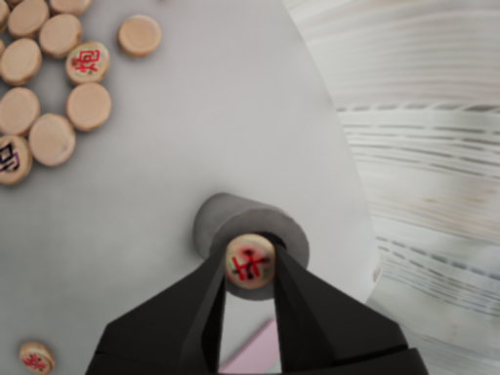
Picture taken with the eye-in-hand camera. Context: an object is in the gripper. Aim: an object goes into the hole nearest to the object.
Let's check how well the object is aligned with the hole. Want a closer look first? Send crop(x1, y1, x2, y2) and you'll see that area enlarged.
crop(180, 180, 300, 300)
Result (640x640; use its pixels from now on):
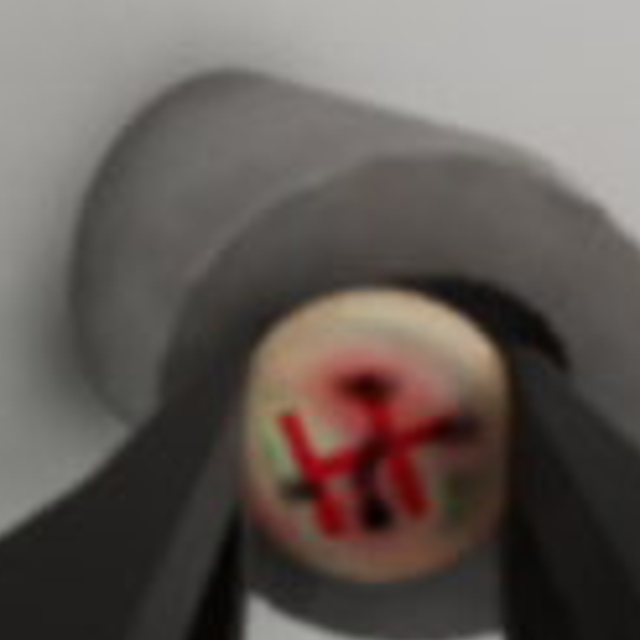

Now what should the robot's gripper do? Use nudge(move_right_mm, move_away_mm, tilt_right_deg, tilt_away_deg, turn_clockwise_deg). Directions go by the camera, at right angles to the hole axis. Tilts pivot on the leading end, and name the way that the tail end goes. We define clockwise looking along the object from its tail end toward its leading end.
nudge(5.0, 2.7, 1, 6, 0)

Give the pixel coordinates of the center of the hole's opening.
(427, 421)

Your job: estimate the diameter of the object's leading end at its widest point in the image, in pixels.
274 px

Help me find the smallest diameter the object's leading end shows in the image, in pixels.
256 px

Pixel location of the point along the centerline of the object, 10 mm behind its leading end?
(376, 452)

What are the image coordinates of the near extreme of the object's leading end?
(355, 287)

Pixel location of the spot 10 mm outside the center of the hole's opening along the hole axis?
(435, 463)

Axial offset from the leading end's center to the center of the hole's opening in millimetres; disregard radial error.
4 mm

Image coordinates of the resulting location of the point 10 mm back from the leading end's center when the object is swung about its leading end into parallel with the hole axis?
(378, 463)

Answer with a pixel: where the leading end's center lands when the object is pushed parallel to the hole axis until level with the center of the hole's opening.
(373, 403)

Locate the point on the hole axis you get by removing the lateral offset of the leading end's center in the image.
(430, 437)
